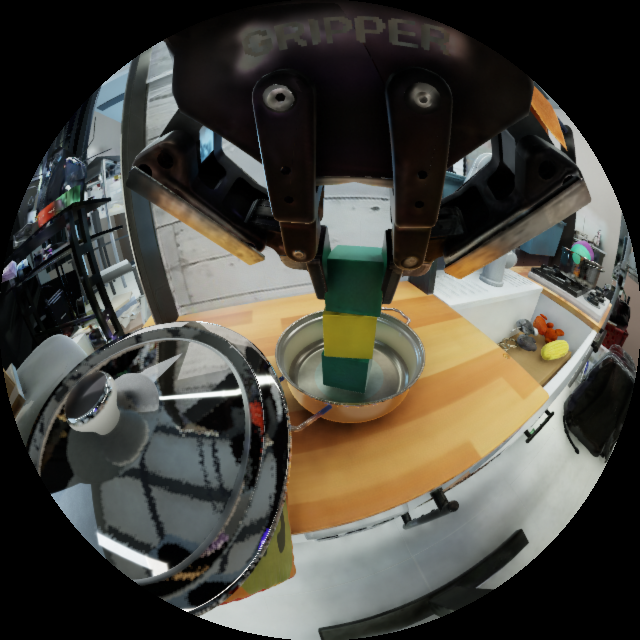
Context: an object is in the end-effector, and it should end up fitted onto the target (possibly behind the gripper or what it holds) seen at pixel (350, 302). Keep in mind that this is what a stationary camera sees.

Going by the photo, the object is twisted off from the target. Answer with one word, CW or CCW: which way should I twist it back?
CCW
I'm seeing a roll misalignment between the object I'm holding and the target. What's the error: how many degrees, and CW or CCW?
8° CW
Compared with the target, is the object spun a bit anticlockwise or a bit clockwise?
clockwise
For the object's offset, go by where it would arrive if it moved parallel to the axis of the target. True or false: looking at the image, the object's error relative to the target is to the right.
True
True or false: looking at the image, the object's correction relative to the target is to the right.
False
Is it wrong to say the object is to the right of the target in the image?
No
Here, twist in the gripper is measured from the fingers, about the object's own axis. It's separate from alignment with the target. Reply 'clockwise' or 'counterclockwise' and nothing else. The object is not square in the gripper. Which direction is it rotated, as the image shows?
clockwise
